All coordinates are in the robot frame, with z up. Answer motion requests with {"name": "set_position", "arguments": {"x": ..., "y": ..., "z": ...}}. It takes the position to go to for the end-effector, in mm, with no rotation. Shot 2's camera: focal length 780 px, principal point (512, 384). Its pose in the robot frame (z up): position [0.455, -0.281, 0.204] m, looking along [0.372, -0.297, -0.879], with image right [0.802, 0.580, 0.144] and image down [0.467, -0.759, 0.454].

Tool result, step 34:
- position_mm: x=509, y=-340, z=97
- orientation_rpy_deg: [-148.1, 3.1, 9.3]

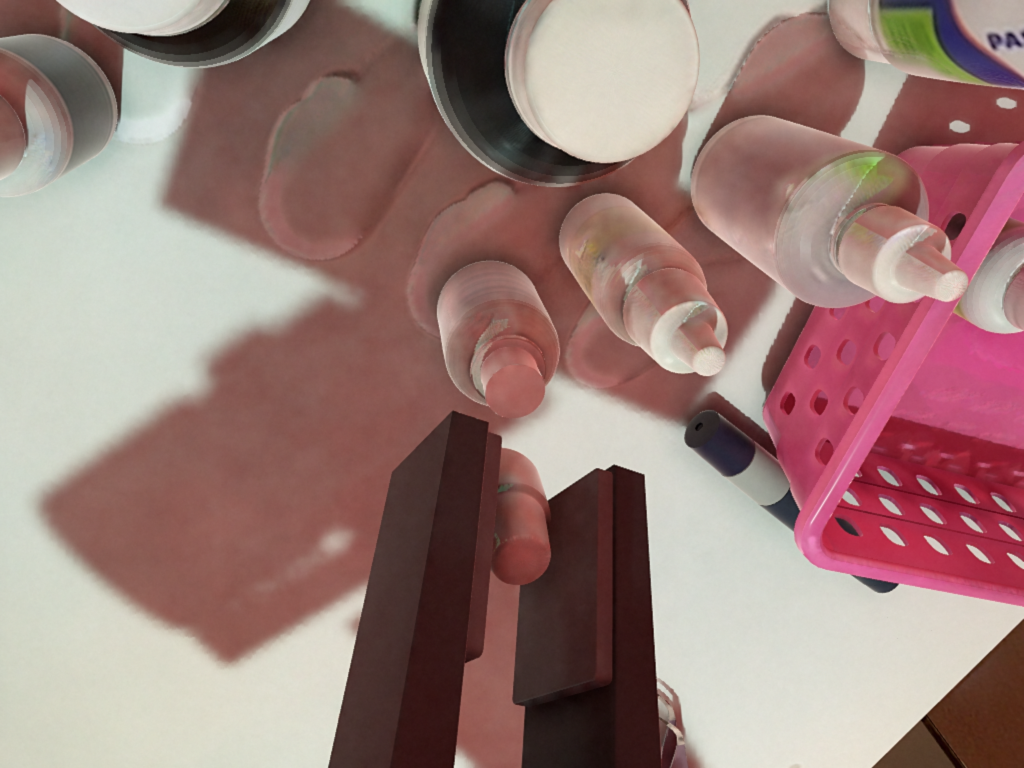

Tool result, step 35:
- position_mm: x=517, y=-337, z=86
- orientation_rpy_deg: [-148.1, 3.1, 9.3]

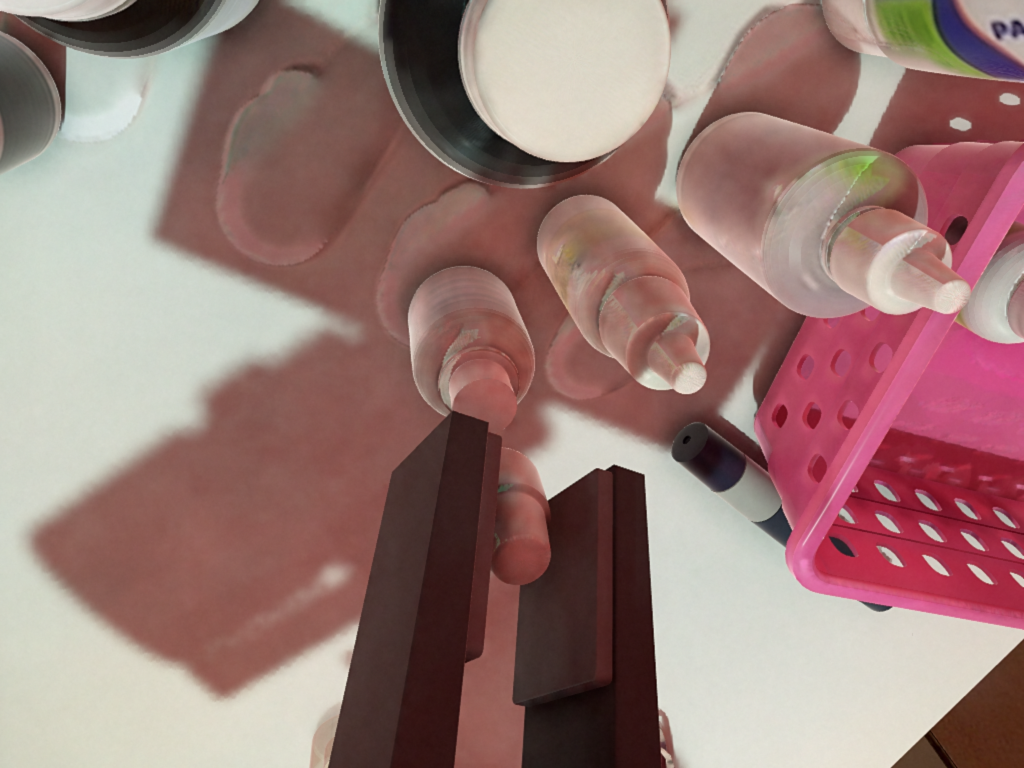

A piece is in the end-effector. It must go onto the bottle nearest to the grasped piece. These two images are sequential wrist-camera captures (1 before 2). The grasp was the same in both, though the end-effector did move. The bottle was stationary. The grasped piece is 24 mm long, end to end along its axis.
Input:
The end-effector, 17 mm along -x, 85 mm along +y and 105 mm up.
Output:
{"name": "set_position", "arguments": {"x": 500, "y": -252, "z": 191}}
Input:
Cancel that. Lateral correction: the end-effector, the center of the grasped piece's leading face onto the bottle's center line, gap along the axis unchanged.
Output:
{"name": "set_position", "arguments": {"x": 515, "y": -332, "z": 86}}
